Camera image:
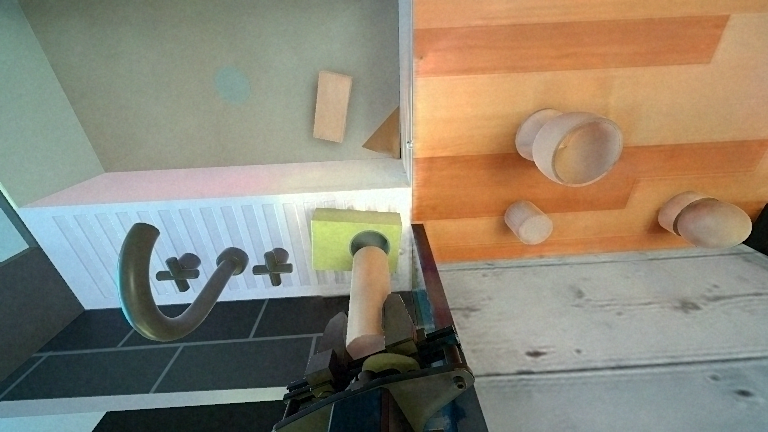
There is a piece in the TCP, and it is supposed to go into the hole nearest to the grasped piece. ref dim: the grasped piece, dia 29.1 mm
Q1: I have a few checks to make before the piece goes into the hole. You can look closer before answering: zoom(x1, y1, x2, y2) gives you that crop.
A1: zoom(300, 200, 490, 390)
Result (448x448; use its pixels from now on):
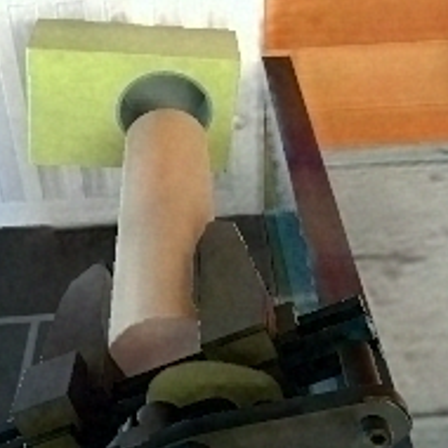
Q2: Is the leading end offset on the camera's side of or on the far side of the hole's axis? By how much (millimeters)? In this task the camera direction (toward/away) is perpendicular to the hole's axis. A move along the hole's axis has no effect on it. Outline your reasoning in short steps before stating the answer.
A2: Leading end at [166, 143], hole at [164, 112]
Gap along the axis ≈ 9.6 mm
Pushed straight in, it lands at [166, 127]
Its miss has a component of 14.8 px away from the camera
Scale that way ≈ 2.25 px/mm
Offset = 14.8 / 2.25 = 6.6 mm
So: Far side, 6.6 mm
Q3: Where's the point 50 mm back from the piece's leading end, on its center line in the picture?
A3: [166, 243]
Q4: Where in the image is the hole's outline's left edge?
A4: [119, 113]
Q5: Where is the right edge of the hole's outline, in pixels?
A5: [209, 112]
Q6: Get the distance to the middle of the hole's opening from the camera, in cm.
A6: 25.2 cm
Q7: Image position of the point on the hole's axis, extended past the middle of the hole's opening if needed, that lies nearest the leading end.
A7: [164, 128]
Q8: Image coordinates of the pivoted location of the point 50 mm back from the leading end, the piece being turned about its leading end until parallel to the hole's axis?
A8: [166, 245]
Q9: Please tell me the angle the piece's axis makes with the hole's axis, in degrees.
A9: 1°
